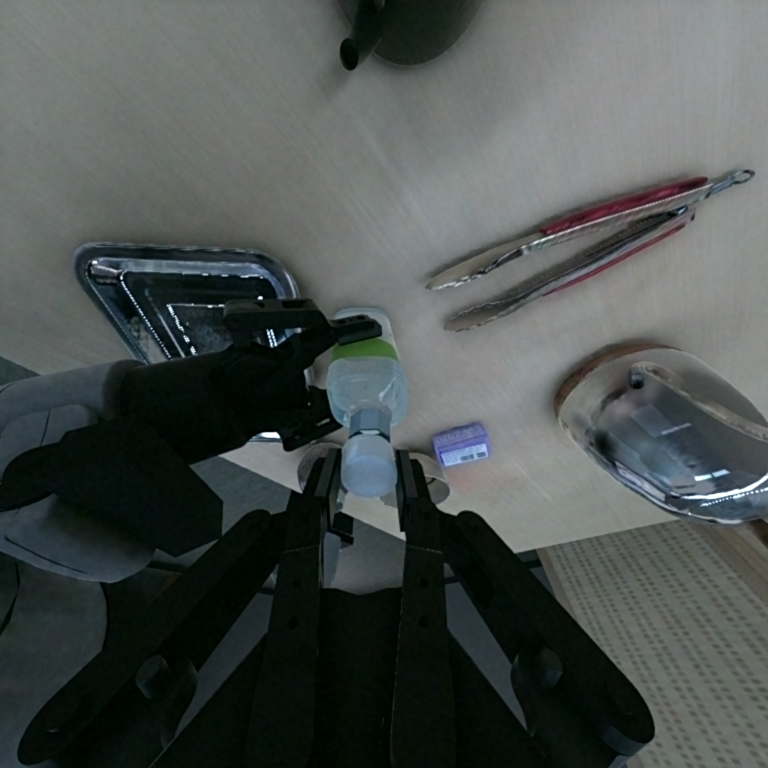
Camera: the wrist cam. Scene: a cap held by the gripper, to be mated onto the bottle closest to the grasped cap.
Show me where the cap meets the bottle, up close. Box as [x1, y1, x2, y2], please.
[310, 400, 420, 510]
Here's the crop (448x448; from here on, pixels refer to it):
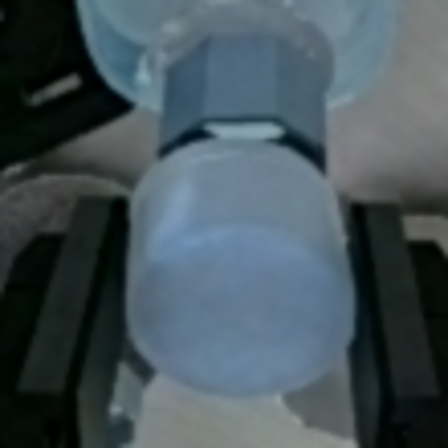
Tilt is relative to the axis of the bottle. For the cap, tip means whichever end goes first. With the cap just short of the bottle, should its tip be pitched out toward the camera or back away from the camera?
Out toward the camera
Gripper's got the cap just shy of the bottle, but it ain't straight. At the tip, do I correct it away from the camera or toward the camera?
Toward
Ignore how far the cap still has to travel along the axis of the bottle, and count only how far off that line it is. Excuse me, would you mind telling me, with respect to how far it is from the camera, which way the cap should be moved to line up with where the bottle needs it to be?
Nearer the camera
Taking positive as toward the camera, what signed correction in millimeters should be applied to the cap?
+4.7 mm
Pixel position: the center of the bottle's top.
(242,171)
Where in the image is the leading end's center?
(235,221)
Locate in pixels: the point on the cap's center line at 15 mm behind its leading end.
(231,295)
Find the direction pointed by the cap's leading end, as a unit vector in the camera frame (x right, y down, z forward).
[-0.02, -0.43, 0.90]
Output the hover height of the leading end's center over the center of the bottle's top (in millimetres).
5.7
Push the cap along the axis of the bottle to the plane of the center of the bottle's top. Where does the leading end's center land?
(236,189)
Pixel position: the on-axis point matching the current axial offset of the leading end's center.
(241,202)
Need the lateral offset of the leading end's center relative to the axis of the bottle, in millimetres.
4.8
